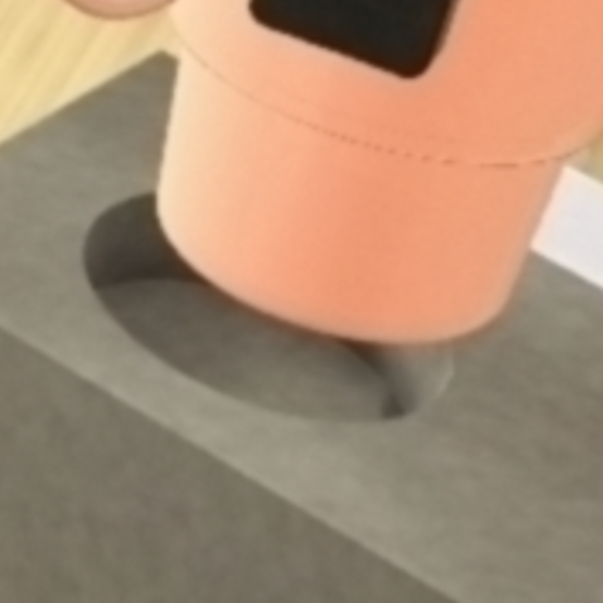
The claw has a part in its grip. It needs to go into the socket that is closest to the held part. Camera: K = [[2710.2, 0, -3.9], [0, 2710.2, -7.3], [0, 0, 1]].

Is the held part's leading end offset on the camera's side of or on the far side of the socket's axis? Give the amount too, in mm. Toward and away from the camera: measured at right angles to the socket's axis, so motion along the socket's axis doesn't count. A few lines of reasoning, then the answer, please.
Leading end at (329, 250), socket at (268, 300)
Gap along the axis ≈ 10.3 mm
Pushed straight in, it lands at (304, 314)
Its miss has a component of 0.5 px towards the camera
Scale that way ≈ 3.81 px/mm
Offset = 0.5 / 3.81 = 0.1 mm
So: 0.1 mm to the camera's side
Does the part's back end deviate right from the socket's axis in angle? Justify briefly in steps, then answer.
Leading end at (329, 250)
20 mm back along its center line: (368, 116)
If it were straight, that would be at (379, 122)
The difference has a component of 12.3 px left
At about 7.94 px/mm, that's 12.3 / 7.94 = 1.5 mm
Its back end leans asin(1.5 / 20) = 4° that way, so its leading end points right
So: No
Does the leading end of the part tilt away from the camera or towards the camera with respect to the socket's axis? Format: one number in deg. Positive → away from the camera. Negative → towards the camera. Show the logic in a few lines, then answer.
If it were straight, the part would be seen about 61° from end-on
It's seen about 63° from end-on
Its back end leans 63 - 61 = 2° away from the camera, so its leading end points towards the camera
So: -2
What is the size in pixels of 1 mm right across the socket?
7.6
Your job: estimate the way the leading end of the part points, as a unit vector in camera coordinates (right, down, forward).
[-0.20, 0.89, 0.40]
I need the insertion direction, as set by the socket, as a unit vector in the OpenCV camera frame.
[-0.27, 0.86, 0.44]
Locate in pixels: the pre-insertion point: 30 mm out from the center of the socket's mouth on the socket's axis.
(341, 109)
